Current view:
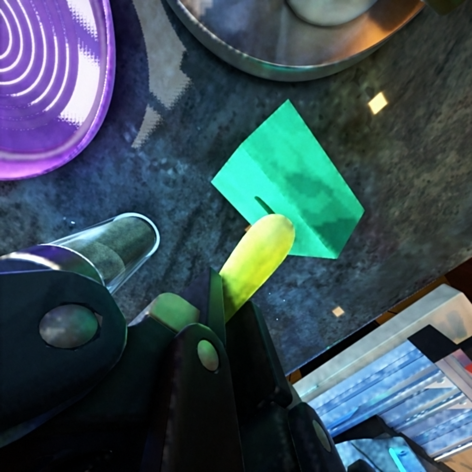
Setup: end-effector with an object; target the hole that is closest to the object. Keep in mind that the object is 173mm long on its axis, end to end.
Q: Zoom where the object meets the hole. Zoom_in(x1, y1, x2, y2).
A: zoom_in(200, 110, 410, 320)
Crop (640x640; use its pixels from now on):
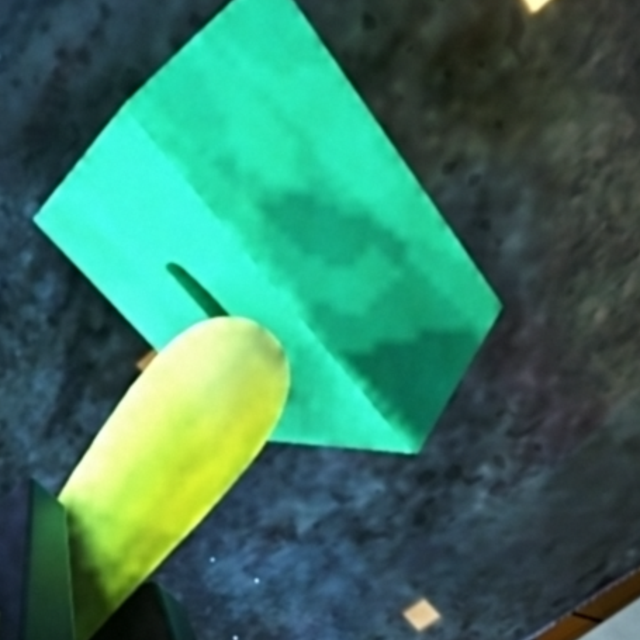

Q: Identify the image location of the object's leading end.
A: (265, 333)

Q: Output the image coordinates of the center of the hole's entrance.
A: (210, 306)

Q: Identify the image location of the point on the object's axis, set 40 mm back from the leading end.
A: (106, 549)

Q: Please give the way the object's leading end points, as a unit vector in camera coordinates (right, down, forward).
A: [0.61, -0.78, 0.15]

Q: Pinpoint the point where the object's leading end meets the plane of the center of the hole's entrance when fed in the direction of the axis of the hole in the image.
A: (293, 297)

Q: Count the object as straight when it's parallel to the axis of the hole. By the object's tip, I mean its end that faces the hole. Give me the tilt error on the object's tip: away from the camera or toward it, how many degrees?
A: Toward the camera, 8.5°

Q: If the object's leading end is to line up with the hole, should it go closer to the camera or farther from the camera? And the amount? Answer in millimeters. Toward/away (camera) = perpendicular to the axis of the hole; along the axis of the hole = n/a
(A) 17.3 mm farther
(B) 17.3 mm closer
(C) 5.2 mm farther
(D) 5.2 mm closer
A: A

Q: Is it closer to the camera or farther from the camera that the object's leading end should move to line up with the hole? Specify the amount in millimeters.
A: farther, 17.3 mm
